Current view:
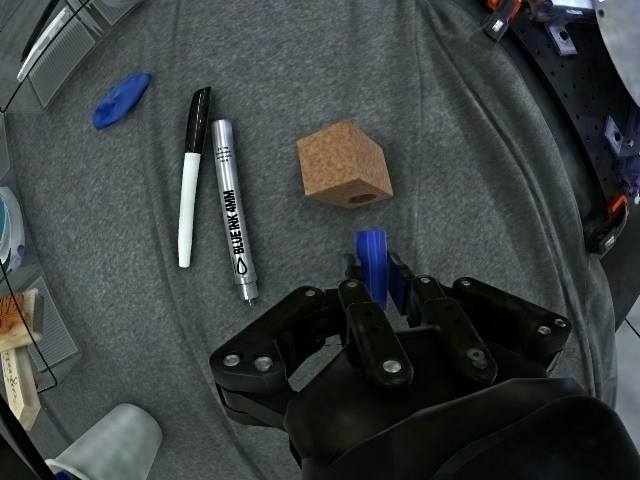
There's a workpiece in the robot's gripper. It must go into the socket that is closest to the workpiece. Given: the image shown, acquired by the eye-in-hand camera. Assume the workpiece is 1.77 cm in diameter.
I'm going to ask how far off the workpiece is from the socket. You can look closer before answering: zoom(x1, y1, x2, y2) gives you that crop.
zoom(280, 140, 470, 330)
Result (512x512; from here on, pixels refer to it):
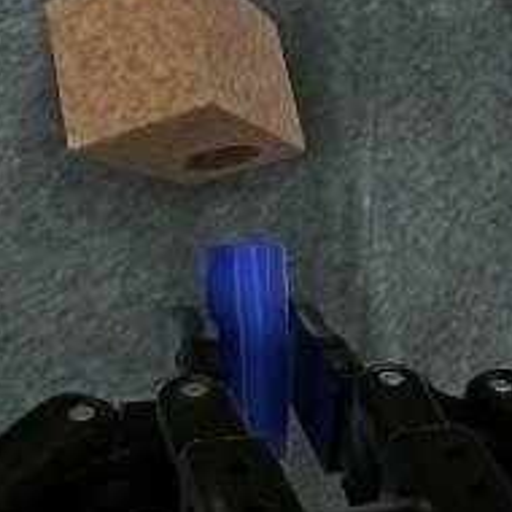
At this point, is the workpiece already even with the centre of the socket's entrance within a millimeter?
No
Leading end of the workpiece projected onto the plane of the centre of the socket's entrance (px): [224, 147]
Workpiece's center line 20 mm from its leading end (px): [248, 337]
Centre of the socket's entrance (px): [219, 158]
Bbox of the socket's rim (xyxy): [177, 145, 260, 171]
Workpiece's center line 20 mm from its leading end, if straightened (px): [260, 336]
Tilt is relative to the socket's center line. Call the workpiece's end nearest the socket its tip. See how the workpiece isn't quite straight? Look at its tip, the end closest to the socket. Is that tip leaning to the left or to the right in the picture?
Right
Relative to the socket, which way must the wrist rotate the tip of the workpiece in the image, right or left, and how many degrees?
Left, 8 degrees
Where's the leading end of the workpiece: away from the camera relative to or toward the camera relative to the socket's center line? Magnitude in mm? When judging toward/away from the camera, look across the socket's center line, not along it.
Hard to tell from this view: somewhere between 17 mm toward and 6 mm toward. A closer look or another angle would help.
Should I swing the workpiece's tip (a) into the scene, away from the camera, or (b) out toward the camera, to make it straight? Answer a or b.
a
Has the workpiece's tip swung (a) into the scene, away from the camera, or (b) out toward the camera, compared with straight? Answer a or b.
b
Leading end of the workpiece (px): [243, 244]
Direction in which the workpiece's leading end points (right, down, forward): [-0.05, -1.00, -0.02]
